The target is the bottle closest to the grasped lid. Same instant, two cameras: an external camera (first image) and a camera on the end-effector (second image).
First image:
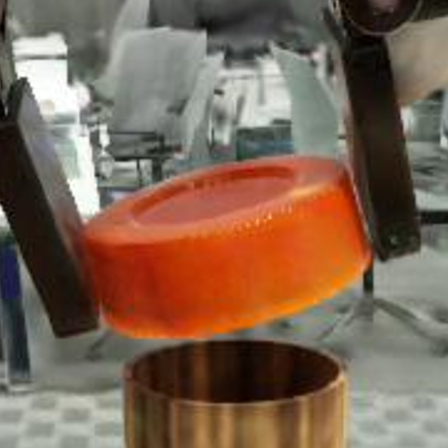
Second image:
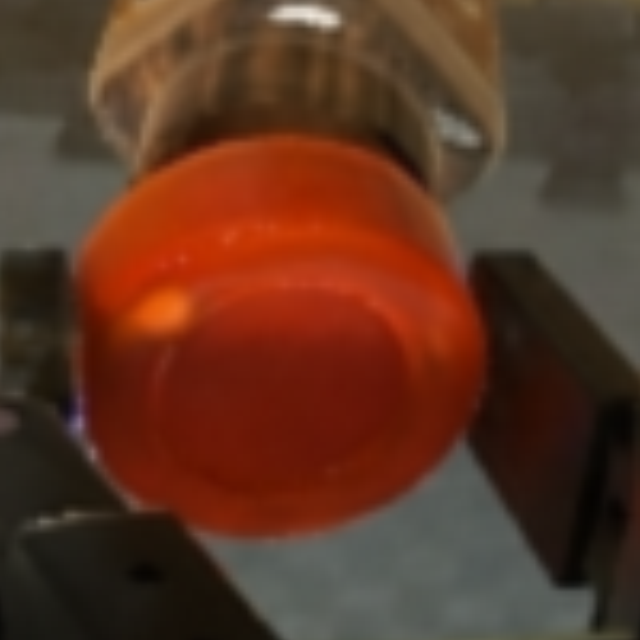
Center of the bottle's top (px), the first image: [236, 369]
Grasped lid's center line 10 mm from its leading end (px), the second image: [279, 363]
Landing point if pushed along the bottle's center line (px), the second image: [277, 230]
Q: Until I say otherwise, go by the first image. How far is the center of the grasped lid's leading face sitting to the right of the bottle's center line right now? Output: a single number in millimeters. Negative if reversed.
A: 0.2
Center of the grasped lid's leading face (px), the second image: [266, 306]
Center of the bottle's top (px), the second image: [279, 227]
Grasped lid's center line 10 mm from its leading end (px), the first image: [222, 226]
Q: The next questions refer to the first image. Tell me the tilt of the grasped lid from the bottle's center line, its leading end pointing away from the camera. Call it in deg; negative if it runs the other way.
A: 3
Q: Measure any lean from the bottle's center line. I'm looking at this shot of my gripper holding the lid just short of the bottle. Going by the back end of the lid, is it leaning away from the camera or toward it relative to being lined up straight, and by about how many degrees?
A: Toward the camera, 3°
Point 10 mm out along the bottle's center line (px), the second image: [271, 280]
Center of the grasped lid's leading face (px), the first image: [237, 284]
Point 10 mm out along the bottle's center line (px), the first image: [236, 310]
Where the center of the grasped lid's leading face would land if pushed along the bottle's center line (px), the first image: [237, 368]
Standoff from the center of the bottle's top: 14.3 mm
